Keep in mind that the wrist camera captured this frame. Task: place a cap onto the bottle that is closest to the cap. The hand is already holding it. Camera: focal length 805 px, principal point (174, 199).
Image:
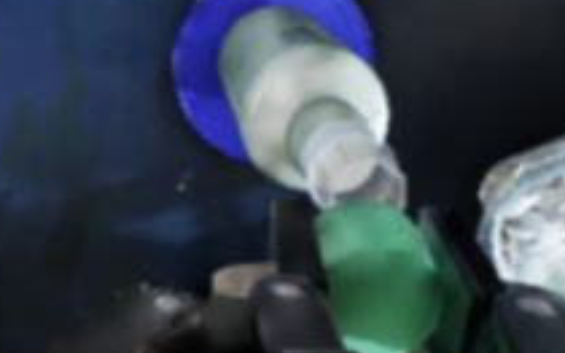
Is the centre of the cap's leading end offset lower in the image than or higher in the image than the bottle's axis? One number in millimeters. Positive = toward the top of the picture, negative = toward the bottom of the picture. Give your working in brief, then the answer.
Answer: Leading end at (358, 253), bottle at (367, 196)
Gap along the axis ≈ 36.1 mm
Pushed straight on, it lands at (322, 189)
Its miss has a component of 7.1 px toward the top of the picture
Scale that way ≈ 3.75 px/mm
Offset = 7.1 / 3.75 = 1.9 mm
=> 1.9
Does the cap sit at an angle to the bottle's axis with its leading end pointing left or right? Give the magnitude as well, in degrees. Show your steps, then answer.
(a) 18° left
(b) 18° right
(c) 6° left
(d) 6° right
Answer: Leading end at (358, 253)
20 mm back along its center line: (374, 305)
If it were straight, that would be at (386, 301)
The difference has a component of 10.7 px left
At about 5.38 px/mm, that's 10.7 / 5.38 = 2.0 mm
Its rear end leans asin(2.0 / 20) = 6° that way, so its leading end points right
=> d
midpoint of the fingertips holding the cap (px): (356, 245)
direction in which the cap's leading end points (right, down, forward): [0.06, -0.41, 0.91]
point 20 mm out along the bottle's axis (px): (389, 229)
